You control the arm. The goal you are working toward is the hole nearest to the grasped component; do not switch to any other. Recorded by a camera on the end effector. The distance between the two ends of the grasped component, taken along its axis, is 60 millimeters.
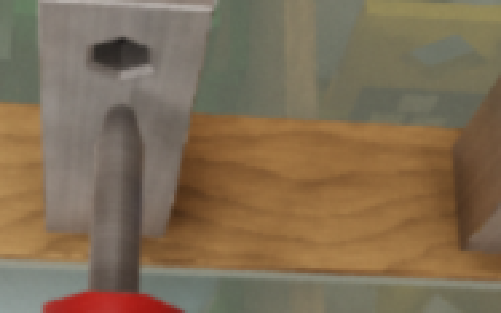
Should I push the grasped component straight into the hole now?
Not yet. Shift the grasped component 5 mm toward the viewer. Then push it straight in.
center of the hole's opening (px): (121, 59)
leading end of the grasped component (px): (120, 110)
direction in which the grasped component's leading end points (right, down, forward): [0.02, -0.92, 0.38]
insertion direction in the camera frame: [0.01, -0.93, 0.37]
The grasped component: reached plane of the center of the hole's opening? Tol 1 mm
no
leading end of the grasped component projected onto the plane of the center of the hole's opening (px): (122, 78)
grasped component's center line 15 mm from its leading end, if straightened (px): (116, 221)
